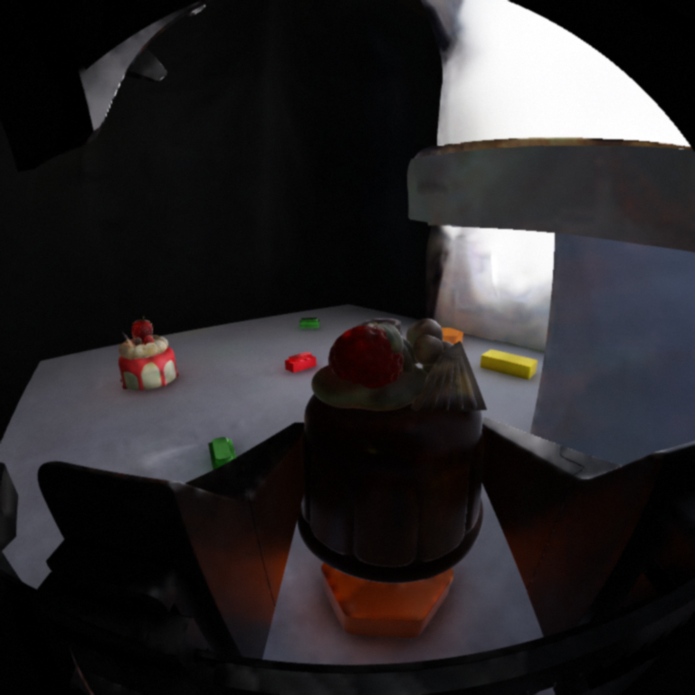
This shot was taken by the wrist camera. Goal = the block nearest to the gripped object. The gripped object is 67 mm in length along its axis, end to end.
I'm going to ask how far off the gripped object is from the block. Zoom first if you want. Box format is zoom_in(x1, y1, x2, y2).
zoom_in(200, 240, 630, 670)
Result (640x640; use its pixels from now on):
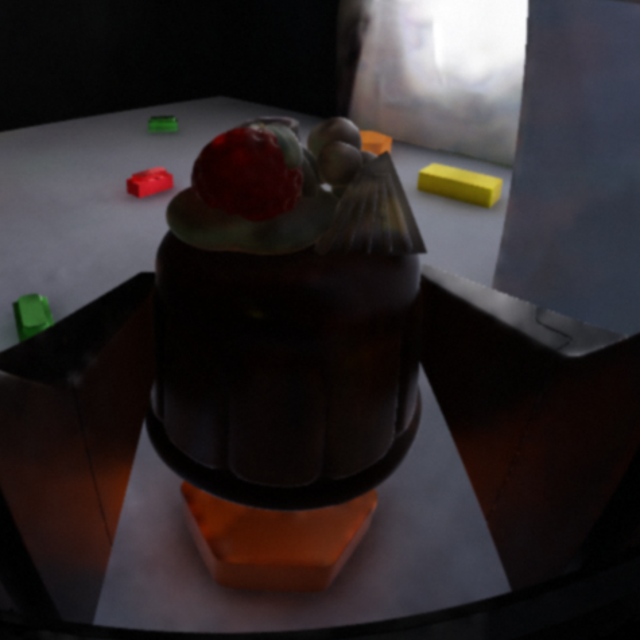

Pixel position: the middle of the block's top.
[279, 492]

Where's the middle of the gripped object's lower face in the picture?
[285, 406]

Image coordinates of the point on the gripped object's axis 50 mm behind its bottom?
[293, 208]

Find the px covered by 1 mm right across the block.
3.8

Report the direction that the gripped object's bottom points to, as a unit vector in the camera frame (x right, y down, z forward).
[0.02, 0.96, 0.28]

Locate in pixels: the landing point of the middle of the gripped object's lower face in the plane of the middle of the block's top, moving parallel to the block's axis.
[278, 482]

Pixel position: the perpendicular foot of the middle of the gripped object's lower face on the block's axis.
[286, 416]

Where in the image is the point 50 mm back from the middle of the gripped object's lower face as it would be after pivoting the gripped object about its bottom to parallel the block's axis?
[297, 208]

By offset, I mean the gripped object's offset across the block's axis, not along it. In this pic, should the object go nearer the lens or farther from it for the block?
Nearer

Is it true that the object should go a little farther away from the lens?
No

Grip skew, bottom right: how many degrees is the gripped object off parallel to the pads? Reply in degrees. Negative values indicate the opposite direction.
0

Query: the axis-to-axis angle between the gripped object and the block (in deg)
1°
